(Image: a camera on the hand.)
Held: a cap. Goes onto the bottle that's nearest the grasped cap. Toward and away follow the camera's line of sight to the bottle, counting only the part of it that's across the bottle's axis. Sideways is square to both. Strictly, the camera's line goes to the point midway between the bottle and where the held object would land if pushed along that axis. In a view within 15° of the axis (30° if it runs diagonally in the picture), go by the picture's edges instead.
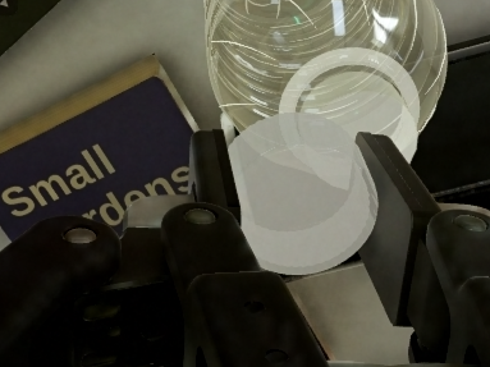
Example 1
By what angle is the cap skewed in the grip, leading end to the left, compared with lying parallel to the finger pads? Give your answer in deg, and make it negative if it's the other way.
0

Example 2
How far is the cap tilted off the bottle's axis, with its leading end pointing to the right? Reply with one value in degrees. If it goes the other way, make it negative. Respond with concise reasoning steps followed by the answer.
Leading end at (290, 177)
10 mm back along its center line: (298, 204)
If it were straight, that would be at (296, 203)
The difference has a component of 1.6 px to the right
At about 5.34 px/mm, that's 1.6 / 5.34 = 0.3 mm
Its back end leans asin(0.3 / 10) = 2° that way, so its leading end points to the left
=> -2

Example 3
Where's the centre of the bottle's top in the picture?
(361, 142)

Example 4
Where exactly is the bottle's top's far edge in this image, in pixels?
(375, 188)

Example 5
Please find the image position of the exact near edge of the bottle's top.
(346, 93)

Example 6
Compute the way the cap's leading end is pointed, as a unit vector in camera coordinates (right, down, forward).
[0.00, -0.40, 0.92]

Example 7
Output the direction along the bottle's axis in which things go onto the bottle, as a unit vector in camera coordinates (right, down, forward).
[0.03, -0.39, 0.92]

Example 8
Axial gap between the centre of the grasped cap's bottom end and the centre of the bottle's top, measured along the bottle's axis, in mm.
13.6 mm

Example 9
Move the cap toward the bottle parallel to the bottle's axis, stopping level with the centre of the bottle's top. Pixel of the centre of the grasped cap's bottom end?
(283, 146)

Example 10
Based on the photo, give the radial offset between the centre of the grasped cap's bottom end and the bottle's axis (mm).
16.5 mm
